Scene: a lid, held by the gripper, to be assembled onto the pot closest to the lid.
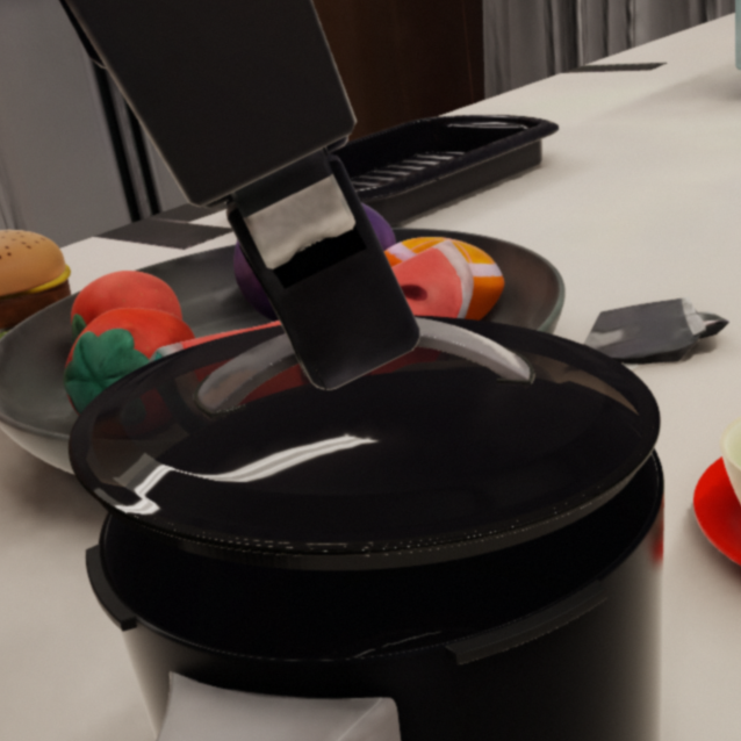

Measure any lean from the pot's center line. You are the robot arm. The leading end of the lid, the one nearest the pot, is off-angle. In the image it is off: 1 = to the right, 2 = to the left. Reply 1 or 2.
2
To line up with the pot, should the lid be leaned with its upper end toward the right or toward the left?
Its upper end should be leaned toward the left.
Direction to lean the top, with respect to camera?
Toward the camera.
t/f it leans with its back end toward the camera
false
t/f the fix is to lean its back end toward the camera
true
